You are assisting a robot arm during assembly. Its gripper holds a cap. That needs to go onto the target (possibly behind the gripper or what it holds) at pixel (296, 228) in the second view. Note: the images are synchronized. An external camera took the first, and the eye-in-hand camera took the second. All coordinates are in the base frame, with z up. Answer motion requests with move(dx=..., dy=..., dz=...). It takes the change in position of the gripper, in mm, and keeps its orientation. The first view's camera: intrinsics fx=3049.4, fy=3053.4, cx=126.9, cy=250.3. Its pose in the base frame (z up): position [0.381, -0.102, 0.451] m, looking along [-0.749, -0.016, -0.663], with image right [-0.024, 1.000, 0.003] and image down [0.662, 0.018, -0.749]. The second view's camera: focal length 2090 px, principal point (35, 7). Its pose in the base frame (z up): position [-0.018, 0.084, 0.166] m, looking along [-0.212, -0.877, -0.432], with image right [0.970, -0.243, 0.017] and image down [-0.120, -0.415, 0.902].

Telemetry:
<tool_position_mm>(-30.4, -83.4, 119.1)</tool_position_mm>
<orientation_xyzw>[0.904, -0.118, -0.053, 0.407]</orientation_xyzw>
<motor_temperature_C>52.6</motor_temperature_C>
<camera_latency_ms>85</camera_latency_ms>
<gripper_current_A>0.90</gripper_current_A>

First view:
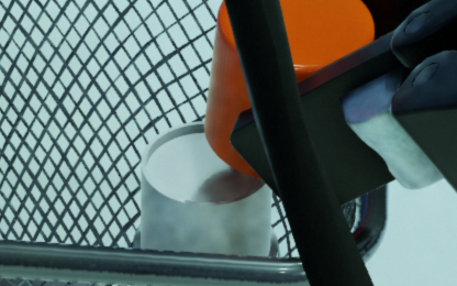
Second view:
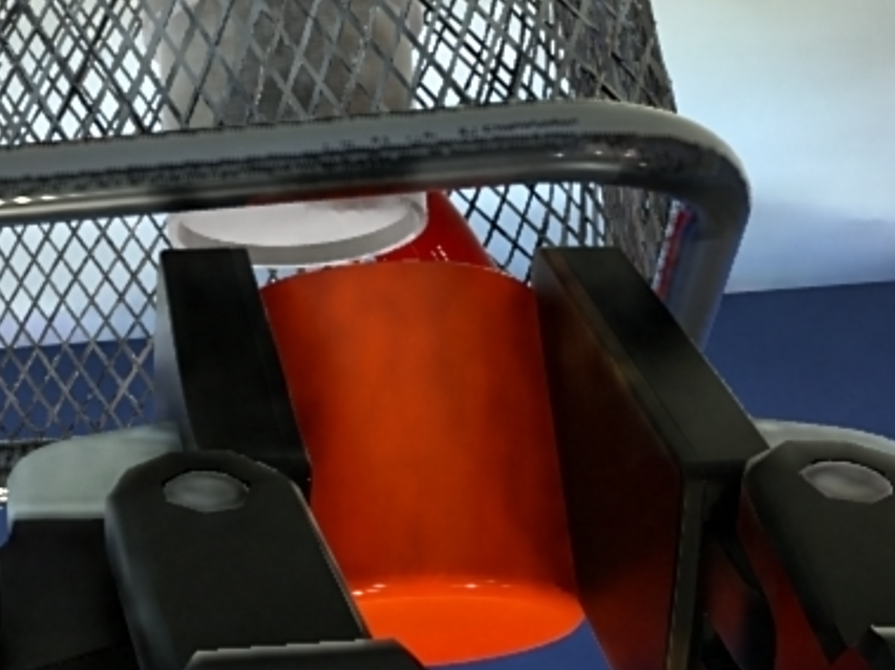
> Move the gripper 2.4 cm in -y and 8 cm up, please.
move(dx=0.0, dy=-24.0, dz=80.0)
